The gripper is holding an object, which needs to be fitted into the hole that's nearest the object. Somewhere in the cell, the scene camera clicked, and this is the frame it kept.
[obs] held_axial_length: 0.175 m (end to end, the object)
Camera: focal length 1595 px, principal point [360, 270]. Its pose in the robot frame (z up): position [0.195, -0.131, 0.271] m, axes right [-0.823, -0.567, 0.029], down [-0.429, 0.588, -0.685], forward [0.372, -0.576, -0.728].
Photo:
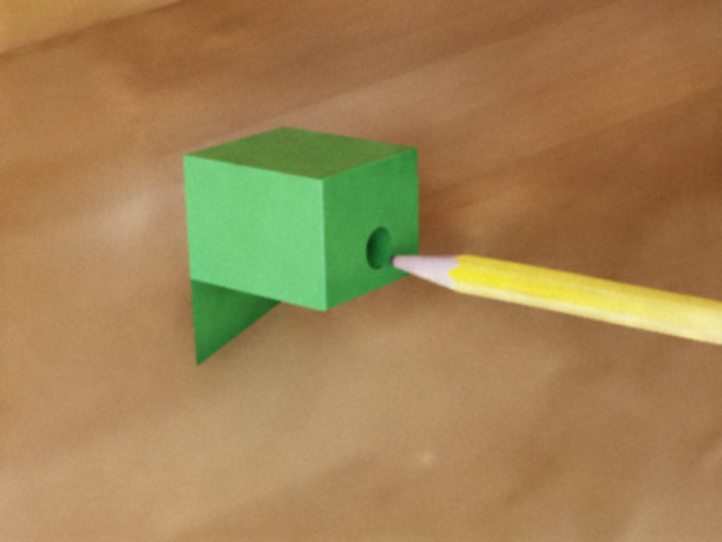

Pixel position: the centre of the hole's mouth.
[378, 248]

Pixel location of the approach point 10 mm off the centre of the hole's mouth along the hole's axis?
[419, 256]

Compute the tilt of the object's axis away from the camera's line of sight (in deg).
58°

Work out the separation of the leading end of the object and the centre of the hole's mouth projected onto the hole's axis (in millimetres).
2.7 mm

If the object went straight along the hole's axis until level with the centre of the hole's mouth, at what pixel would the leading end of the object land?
[379, 257]

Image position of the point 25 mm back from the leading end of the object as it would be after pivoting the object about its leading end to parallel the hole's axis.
[494, 282]

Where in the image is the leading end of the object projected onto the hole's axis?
[389, 250]

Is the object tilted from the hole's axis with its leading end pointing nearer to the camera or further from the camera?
nearer

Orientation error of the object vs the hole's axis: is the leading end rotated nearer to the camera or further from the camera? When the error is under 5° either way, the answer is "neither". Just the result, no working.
neither

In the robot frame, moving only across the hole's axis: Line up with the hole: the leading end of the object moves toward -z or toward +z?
+z

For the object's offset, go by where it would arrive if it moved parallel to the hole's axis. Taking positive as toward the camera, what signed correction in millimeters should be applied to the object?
+0.8 mm

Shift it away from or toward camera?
Toward

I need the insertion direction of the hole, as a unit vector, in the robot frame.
[0.94, 0.00, -0.34]

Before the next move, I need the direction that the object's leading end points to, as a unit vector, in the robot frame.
[0.95, 0.06, -0.30]

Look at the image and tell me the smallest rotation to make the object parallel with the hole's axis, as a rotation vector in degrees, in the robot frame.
[-1, 2, -3]
